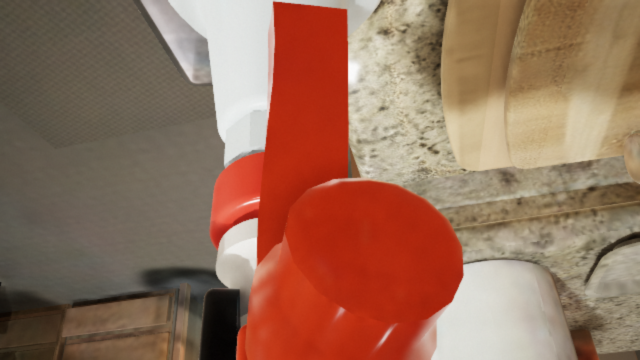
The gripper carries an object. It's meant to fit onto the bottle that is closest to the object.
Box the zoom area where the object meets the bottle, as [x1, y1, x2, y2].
[90, 10, 440, 360]
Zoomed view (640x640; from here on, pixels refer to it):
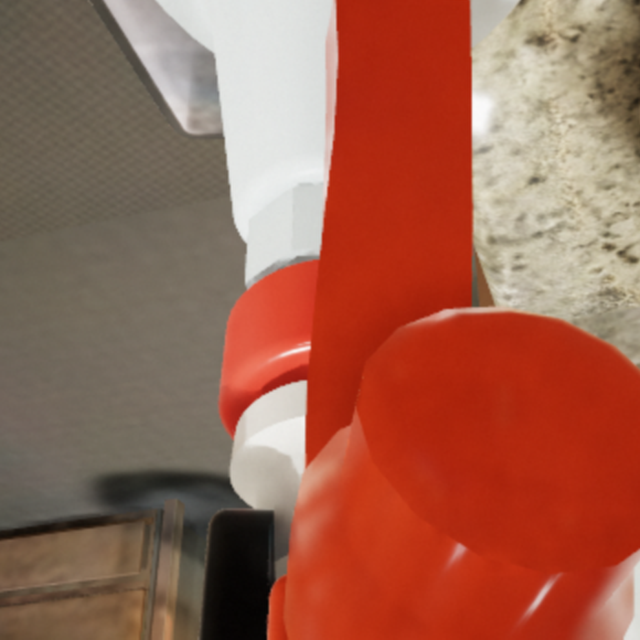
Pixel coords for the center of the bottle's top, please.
(338, 299)
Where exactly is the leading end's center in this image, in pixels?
(340, 339)
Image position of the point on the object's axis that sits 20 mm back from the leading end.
(340, 451)
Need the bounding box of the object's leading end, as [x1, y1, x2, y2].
[226, 258, 452, 408]
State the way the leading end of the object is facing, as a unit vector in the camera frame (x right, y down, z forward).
[-0.06, -0.73, 0.69]
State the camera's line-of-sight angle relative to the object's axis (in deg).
48
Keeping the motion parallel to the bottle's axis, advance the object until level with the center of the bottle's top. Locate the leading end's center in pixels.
(340, 309)
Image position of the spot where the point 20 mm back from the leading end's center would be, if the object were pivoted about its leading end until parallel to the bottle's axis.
(340, 466)
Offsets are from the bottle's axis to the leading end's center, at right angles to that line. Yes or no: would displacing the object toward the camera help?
Yes
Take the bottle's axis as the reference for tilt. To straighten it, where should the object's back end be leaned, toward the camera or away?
It should be leaned away from the camera.
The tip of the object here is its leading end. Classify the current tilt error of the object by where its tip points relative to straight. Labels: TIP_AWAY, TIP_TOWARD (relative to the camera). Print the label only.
TIP_AWAY
